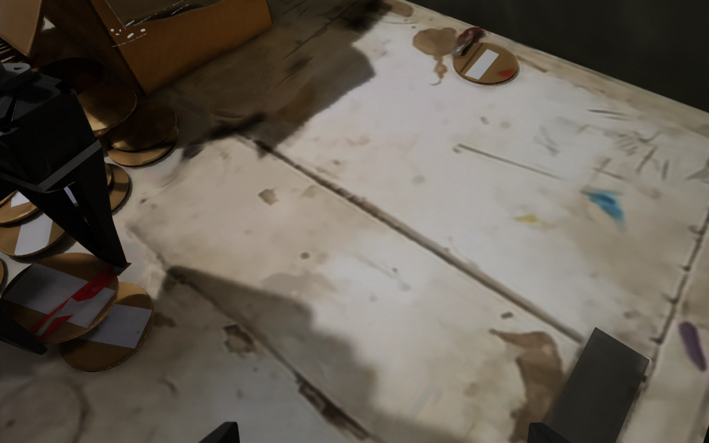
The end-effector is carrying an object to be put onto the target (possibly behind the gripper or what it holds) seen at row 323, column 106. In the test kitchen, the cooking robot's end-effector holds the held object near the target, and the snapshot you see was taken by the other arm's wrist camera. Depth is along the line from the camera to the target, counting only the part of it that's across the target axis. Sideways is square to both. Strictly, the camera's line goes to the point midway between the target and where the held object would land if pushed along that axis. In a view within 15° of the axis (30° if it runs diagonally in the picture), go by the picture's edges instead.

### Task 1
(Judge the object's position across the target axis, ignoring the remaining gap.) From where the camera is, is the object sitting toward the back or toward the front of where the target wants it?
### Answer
back
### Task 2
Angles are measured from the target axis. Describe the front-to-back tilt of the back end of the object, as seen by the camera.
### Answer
Leaning toward the camera
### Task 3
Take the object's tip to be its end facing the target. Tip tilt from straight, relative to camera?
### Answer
8° away from the camera.
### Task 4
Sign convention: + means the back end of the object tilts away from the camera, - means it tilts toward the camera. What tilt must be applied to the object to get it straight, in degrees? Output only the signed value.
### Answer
+8
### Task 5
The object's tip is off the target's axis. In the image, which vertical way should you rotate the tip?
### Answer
Up
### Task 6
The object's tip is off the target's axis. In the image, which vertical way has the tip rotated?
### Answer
Down
